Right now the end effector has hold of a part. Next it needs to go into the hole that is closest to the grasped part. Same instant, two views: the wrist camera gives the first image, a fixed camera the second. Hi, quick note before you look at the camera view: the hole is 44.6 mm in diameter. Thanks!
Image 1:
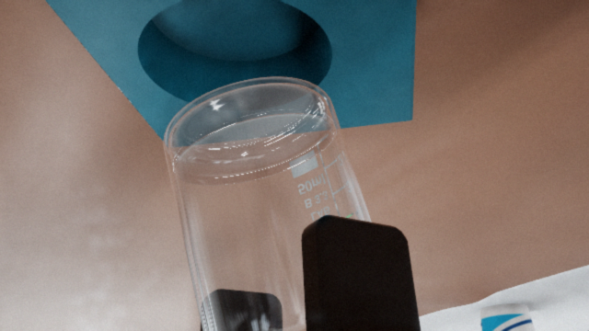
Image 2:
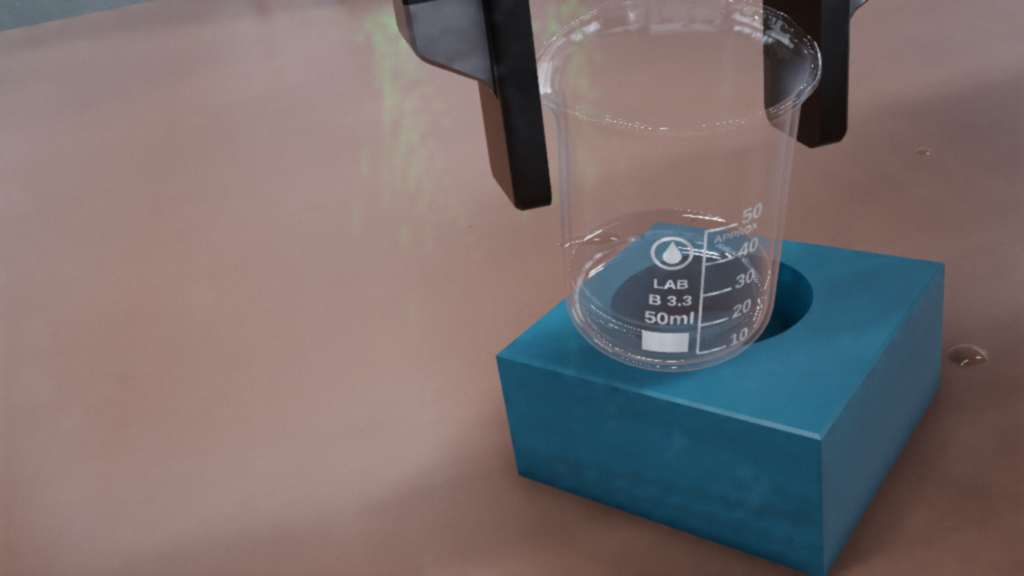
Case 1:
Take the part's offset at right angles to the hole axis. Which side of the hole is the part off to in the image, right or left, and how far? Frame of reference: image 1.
Right, 2.4 mm
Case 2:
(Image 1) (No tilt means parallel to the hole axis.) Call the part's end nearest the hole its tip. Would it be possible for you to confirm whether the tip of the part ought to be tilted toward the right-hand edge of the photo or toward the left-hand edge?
It ought to be tilted toward the right-hand edge.
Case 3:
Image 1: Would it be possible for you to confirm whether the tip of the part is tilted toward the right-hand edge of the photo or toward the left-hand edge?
It is tilted toward the left-hand edge.
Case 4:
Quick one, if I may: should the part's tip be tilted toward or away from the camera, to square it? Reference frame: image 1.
Away
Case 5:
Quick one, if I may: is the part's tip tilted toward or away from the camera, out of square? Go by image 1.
Toward
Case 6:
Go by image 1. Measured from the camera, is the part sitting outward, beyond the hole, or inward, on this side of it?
Outward
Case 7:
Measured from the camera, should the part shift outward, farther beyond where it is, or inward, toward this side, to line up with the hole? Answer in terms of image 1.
Inward
